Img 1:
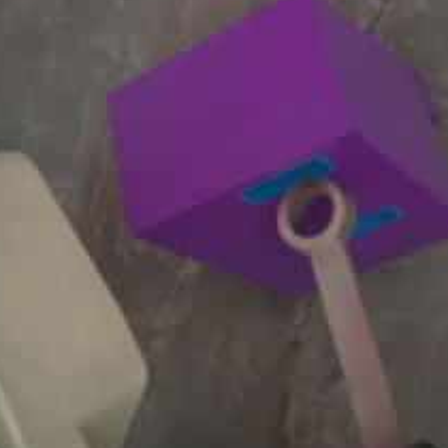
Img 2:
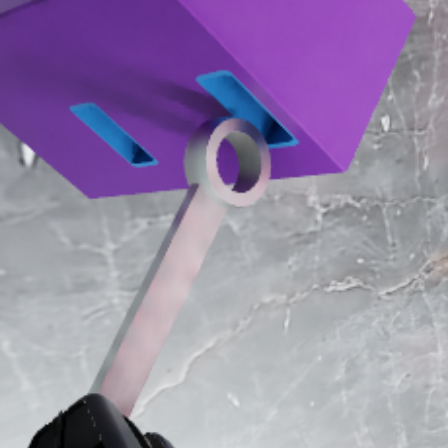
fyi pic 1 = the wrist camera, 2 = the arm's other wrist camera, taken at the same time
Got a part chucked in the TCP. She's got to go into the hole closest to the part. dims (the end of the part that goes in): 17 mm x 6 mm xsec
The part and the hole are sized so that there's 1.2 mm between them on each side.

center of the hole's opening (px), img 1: [287, 180]
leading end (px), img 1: [306, 181]
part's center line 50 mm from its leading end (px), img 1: [375, 408]
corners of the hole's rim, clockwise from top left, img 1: [240, 193], [316, 157], [333, 168], [259, 203]
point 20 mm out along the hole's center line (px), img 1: [310, 265]
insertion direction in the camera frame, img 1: [-0.24, -0.82, 0.52]
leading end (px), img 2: [245, 126]
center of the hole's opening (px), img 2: [247, 111]
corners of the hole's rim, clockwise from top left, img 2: [198, 80], [229, 73], [295, 140], [263, 145]
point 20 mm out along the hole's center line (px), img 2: [202, 200]
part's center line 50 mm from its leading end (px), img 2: [132, 363]
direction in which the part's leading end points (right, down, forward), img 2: [0.43, -0.83, 0.37]
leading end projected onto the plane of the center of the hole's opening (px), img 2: [247, 123]
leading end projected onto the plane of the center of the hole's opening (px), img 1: [305, 178]

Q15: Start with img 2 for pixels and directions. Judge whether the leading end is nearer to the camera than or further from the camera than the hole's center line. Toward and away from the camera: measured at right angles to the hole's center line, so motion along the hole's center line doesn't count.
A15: further

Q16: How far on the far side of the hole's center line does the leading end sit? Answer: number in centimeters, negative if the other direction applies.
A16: 0.42

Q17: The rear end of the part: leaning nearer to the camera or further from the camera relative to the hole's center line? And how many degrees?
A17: 0°
